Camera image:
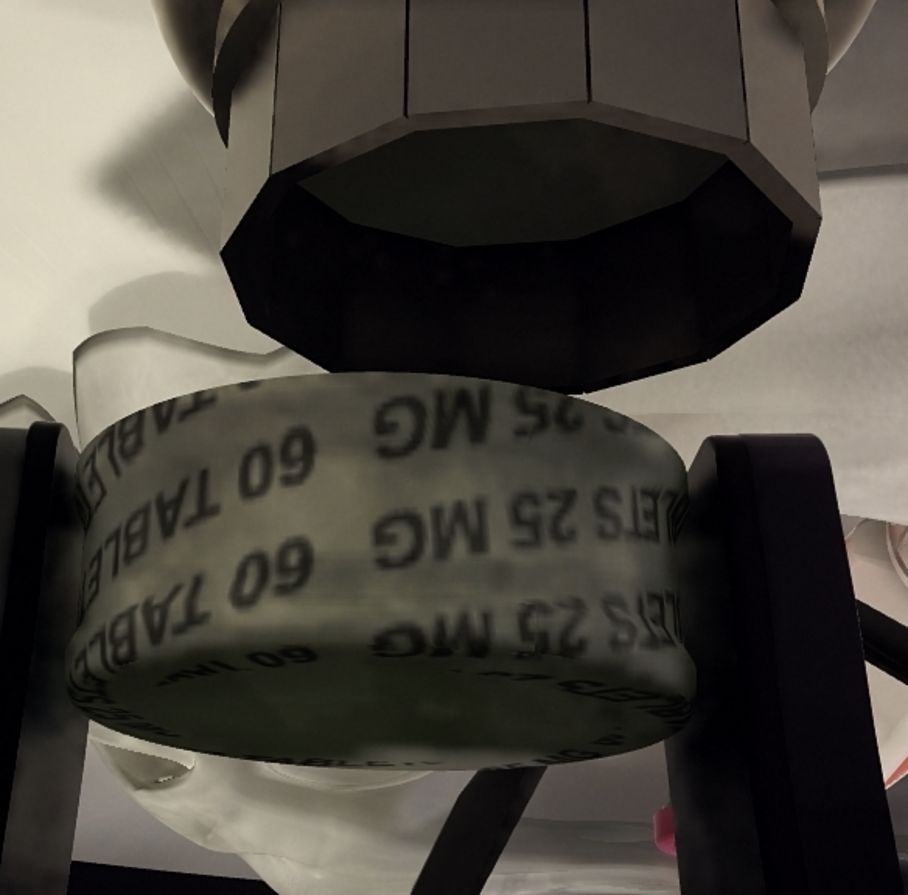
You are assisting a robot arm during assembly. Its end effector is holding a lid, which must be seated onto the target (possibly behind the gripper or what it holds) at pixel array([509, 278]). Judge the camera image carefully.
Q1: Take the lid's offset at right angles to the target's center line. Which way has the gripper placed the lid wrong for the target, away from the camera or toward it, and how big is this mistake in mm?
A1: Away from the camera, 14.7 mm.

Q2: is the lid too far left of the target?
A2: yes

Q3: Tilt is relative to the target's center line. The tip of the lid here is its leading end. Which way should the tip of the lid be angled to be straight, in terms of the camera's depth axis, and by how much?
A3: Away from the camera, 2.8°
